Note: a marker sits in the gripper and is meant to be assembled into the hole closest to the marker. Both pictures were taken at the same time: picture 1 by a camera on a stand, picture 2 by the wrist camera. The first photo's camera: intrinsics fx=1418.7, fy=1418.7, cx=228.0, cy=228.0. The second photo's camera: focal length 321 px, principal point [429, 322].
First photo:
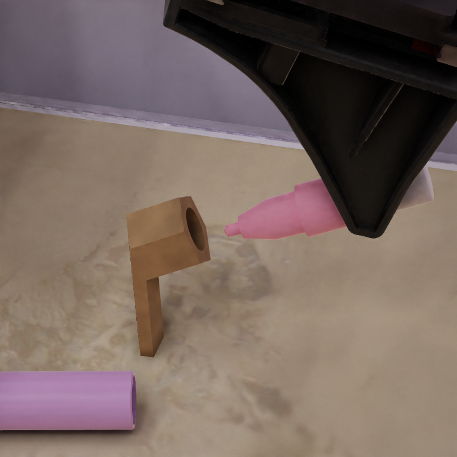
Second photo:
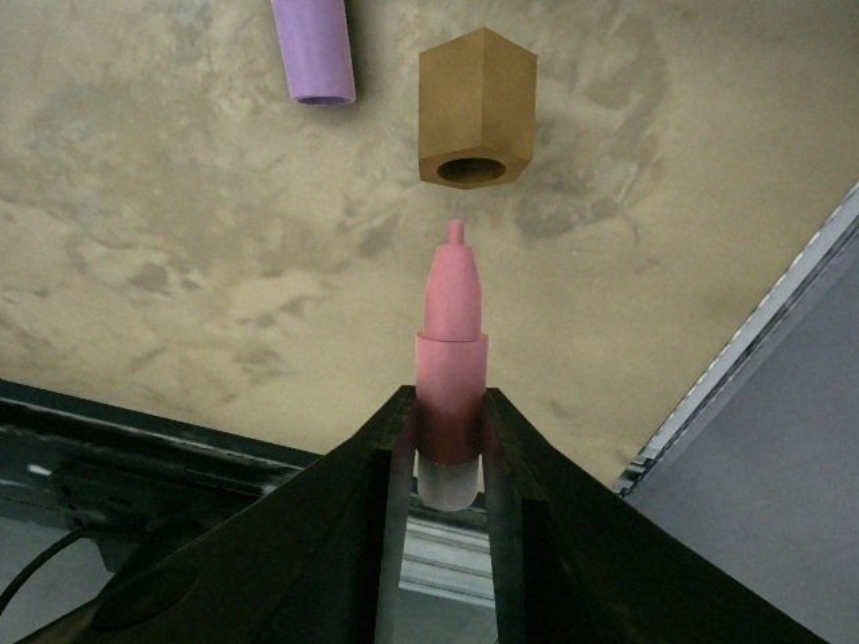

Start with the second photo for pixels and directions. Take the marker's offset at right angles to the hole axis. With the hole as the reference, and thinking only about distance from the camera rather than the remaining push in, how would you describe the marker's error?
Further from the camera than the target
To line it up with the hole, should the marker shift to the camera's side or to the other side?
the camera's side
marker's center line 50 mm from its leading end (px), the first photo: [352, 197]
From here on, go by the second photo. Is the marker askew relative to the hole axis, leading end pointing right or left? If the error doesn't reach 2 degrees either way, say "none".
none
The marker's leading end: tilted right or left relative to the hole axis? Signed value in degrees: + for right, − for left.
1
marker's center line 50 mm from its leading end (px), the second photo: [450, 400]
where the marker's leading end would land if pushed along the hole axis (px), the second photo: [456, 176]
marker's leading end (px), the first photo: [224, 232]
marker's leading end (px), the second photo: [455, 218]
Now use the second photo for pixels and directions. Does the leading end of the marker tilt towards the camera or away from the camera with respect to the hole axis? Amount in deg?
towards, 3 degrees
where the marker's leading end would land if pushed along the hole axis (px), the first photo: [197, 240]
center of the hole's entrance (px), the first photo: [195, 229]
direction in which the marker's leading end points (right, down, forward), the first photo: [-0.94, 0.25, 0.24]
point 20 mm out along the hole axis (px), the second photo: [468, 253]
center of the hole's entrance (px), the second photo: [471, 171]
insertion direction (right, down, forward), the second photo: [0.02, -1.00, -0.10]
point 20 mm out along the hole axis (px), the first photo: [244, 213]
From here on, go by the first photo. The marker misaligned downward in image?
Yes
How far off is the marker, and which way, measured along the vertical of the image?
4 mm toward the bottom
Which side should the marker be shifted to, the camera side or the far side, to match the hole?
The far side, 1 mm.
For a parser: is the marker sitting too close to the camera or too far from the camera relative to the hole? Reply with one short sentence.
It is too close to the camera.
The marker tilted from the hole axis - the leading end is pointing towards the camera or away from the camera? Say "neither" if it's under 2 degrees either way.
neither
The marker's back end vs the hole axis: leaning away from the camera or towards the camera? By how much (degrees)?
away, 1 degree
